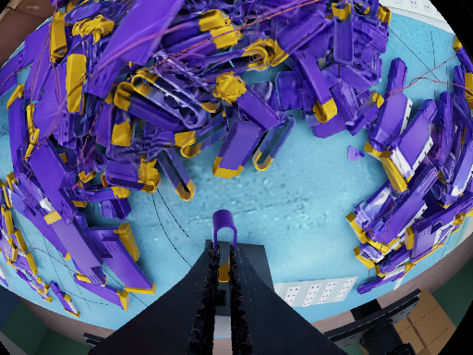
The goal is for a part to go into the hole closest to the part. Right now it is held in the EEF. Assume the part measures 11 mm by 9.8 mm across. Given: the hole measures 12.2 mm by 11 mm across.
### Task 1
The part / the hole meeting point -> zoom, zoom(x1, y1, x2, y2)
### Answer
zoom(180, 190, 310, 320)
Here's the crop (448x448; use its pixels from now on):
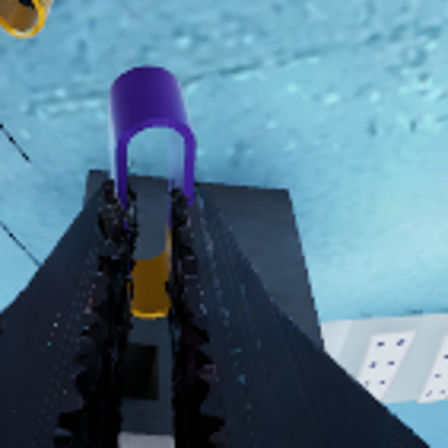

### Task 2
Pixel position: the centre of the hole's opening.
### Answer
[125, 369]

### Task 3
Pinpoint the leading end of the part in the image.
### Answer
[148, 290]

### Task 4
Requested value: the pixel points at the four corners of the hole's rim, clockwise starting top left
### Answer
[96, 339], [157, 345], [157, 400], [91, 394]

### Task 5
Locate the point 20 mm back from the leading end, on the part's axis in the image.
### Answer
[149, 205]

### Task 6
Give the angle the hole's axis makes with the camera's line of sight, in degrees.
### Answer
35.2

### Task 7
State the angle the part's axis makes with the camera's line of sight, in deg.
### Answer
36.6

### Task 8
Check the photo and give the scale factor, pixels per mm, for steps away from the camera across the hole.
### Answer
4.5

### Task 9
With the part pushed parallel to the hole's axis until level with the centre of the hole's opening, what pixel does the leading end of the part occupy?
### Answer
[135, 358]

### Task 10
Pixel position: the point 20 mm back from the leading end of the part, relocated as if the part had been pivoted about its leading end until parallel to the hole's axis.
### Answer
[166, 198]

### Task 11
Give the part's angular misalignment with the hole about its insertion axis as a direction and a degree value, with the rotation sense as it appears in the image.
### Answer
anticlockwise 9.0 deg

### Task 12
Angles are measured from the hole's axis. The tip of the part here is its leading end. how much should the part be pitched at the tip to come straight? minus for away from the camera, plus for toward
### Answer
+5.8°

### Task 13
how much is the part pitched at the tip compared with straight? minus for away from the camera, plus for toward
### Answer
-5.8°

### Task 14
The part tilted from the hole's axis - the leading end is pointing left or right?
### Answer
right

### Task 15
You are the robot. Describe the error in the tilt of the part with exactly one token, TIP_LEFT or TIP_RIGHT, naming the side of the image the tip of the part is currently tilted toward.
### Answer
TIP_RIGHT

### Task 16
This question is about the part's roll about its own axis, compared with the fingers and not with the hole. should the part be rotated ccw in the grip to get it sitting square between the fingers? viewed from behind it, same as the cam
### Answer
no

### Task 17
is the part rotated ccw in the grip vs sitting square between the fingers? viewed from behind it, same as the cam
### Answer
yes
